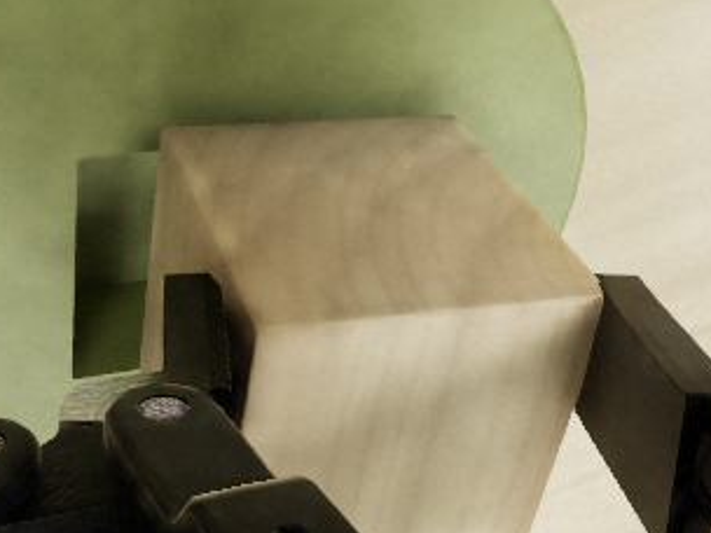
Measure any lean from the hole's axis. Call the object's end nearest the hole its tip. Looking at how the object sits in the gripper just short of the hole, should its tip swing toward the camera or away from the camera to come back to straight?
Its tip should swing 6° toward the camera.
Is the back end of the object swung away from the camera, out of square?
No
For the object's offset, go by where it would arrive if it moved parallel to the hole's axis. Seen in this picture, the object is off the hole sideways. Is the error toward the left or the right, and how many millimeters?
Toward the right, 12.5 mm
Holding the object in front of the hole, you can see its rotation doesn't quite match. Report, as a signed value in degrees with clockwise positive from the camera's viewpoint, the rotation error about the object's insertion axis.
+2 degrees
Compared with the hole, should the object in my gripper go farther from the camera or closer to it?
It should go farther from the camera.
